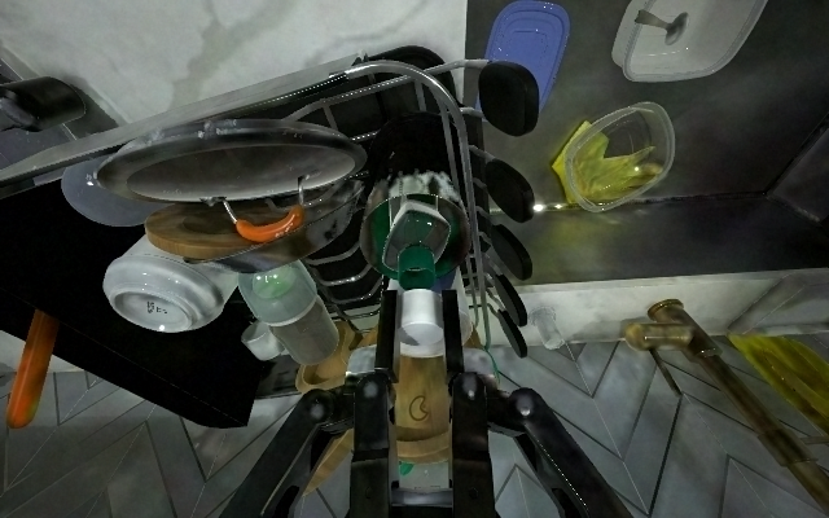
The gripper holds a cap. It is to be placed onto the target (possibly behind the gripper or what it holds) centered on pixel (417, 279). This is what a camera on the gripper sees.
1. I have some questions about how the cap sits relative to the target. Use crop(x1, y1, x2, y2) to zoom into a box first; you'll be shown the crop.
crop(360, 220, 490, 350)
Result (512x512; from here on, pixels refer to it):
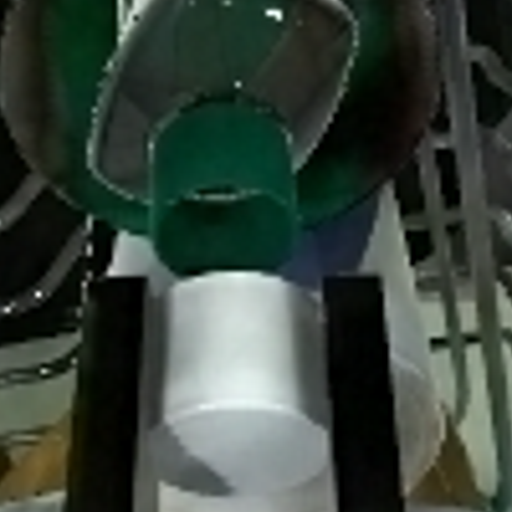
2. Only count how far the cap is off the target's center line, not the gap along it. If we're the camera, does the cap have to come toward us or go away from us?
toward us
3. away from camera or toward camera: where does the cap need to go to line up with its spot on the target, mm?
toward camera, 3 mm
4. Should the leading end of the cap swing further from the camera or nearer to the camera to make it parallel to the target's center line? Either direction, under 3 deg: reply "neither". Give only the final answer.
further
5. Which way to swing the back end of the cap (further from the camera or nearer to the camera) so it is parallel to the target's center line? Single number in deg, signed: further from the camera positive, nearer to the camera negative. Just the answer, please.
-6
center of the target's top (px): (225, 236)
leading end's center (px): (232, 325)
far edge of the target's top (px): (228, 286)
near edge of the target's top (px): (222, 180)
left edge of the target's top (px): (149, 239)
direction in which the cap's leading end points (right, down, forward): [-0.01, -0.74, 0.67]
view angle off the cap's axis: 56 deg
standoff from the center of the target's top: 13 mm
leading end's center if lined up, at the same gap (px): (229, 311)
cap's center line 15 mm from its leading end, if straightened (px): (238, 424)
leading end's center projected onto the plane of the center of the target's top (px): (229, 250)
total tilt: 6 deg
